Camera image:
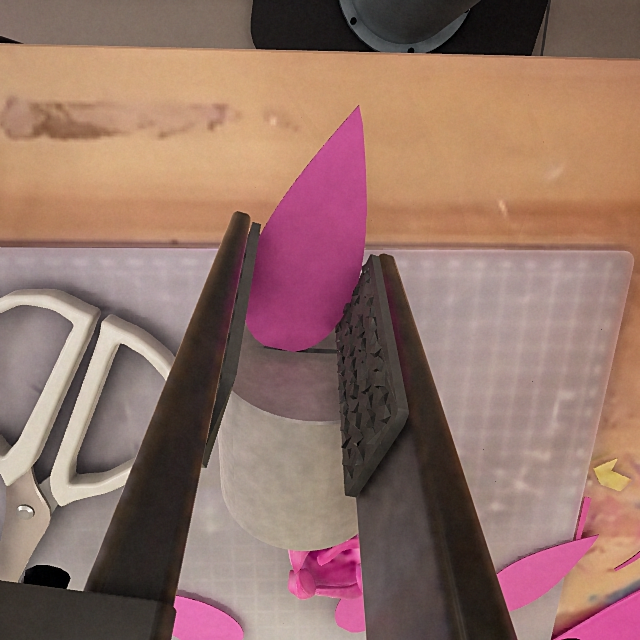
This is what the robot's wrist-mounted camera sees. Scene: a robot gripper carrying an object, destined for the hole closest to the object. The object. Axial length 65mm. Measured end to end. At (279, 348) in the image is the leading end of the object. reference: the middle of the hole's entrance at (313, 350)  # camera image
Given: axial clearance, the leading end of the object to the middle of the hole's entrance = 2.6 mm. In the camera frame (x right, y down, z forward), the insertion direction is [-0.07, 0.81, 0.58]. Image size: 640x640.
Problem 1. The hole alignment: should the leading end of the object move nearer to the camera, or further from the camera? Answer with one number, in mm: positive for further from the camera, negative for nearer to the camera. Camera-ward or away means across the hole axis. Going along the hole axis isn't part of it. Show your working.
Leading end at (279, 348), hole at (313, 350)
Gap along the axis ≈ 2.6 mm
Pushed straight in, it lands at (278, 355)
Its miss has a component of 7.1 px nearer to the camera
Scale that way ≈ 2.33 px/mm
Offset = 7.1 / 2.33 = 3.0 mm
So: 3.0
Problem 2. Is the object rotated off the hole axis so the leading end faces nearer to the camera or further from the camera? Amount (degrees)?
further, 3°
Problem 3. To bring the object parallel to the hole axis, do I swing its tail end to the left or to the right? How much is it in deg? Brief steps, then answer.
Leading end at (279, 348)
50 mm back along its center line: (336, 176)
If it were straight, that would be at (285, 162)
The difference has a component of 51.3 px to the right
At about 4.78 px/mm, that's 51.3 / 4.78 = 10.7 mm
Its tail end leans asin(10.7 / 50) = 12° that way, so its leading end points to the left
So: left, 12°
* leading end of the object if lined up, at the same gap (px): (313, 343)
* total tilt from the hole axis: 13°
